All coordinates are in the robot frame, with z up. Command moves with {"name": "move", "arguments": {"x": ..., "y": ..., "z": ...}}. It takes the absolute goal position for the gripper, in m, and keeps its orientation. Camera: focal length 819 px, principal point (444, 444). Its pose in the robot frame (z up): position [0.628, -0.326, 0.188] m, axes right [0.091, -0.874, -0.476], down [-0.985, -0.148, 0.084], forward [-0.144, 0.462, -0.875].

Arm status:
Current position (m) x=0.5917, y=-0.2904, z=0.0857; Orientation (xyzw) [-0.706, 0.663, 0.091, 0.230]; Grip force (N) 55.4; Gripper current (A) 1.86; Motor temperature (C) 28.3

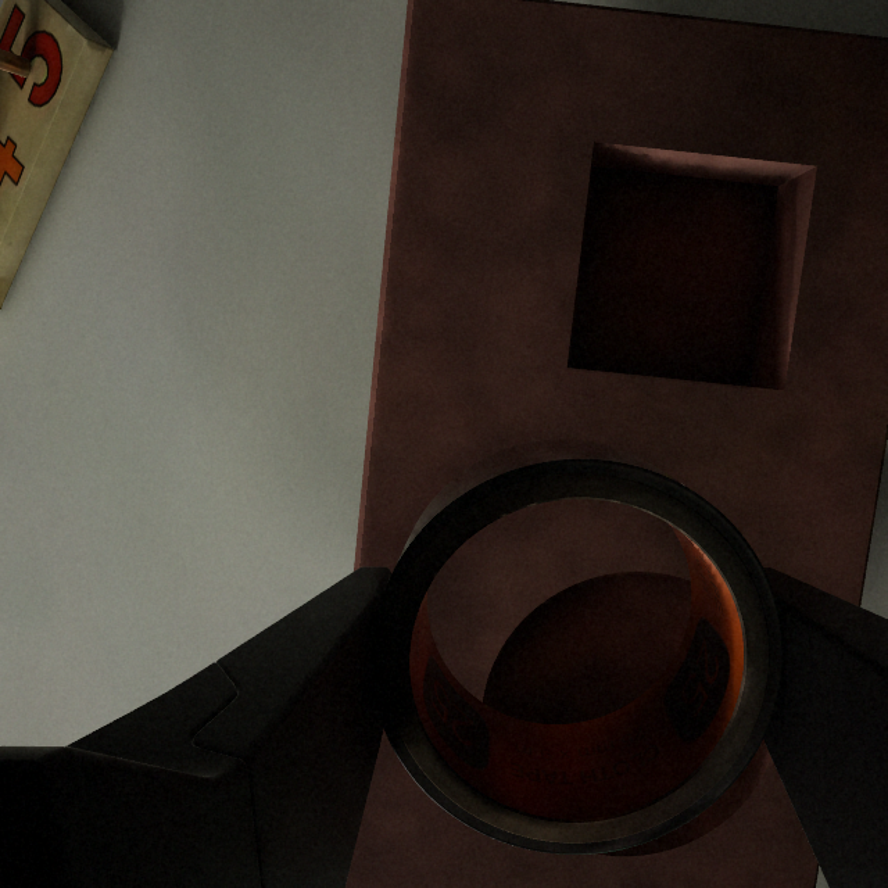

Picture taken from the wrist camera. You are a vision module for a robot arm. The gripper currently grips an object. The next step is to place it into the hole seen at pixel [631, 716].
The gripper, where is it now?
x=0.5917, y=-0.2904, z=0.0857
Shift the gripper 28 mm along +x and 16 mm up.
{"name": "move", "arguments": {"x": 0.6197, "y": -0.2904, "z": 0.1017}}
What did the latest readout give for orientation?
[-0.706, 0.663, 0.091, 0.230]
